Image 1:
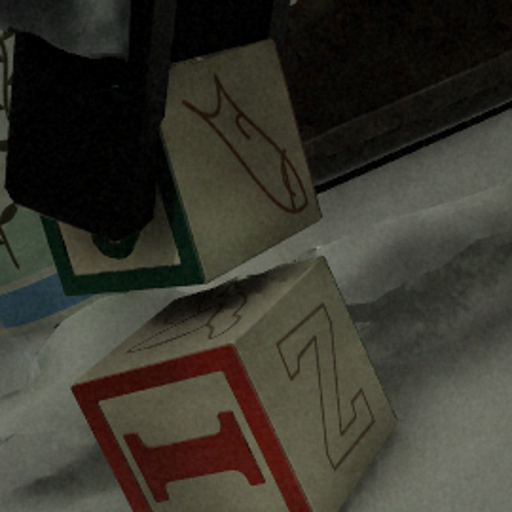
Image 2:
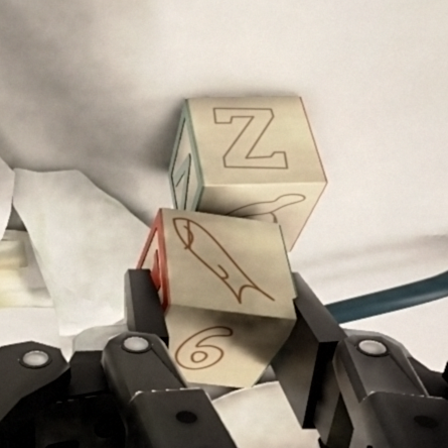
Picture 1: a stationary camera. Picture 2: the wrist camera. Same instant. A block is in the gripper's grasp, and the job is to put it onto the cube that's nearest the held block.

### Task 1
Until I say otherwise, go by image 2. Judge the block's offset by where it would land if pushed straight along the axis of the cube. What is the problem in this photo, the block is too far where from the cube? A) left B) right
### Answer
A
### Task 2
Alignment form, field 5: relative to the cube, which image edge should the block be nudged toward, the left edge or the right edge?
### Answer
Right edge
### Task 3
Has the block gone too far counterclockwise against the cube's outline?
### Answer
No
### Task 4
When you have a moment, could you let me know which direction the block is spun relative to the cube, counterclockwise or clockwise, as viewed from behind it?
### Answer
Clockwise
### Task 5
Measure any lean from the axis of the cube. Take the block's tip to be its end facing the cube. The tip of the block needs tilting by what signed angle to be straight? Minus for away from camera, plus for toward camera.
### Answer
+9°
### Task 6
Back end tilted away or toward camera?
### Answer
toward
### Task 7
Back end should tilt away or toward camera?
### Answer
away
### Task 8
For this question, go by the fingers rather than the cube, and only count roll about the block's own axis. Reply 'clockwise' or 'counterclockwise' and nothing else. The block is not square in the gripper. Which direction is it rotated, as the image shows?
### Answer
clockwise
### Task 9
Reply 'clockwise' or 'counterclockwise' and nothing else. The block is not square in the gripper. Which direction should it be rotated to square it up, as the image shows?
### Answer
counterclockwise
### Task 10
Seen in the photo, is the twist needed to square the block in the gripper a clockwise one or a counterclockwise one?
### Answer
It's a counterclockwise twist.
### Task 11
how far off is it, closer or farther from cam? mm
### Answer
farther, 0.9 mm
